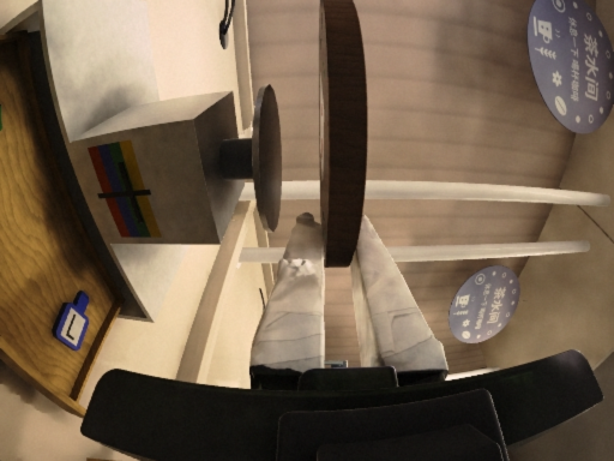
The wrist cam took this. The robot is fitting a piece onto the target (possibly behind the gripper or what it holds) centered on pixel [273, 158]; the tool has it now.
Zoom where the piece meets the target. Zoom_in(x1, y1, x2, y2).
zoom_in(150, 0, 500, 350)
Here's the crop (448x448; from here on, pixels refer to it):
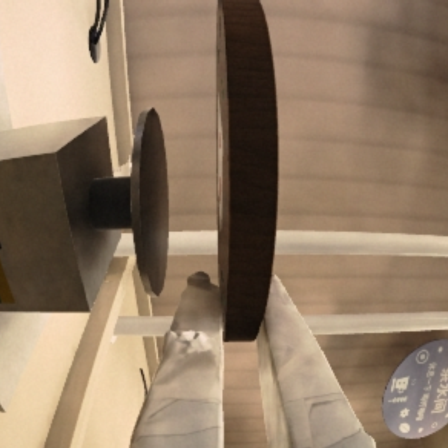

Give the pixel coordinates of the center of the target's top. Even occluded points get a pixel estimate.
[157, 202]

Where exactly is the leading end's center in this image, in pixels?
[219, 166]

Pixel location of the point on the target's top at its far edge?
[168, 198]

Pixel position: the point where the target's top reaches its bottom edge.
[161, 293]

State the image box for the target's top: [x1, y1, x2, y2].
[139, 106, 168, 296]

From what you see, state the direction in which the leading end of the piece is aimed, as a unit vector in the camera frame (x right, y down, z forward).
[-1.00, 0.01, 0.02]

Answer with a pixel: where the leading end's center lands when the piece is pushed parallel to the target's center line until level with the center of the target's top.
[156, 168]

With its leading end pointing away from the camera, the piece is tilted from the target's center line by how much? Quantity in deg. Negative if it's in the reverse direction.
-0.5

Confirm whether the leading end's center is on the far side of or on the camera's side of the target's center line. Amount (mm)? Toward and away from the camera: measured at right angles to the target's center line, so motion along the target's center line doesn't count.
Can't tell exactly from this view: probably between 13.0 mm to the camera's side and 4.0 mm to the far side. A closer look or another angle would help.
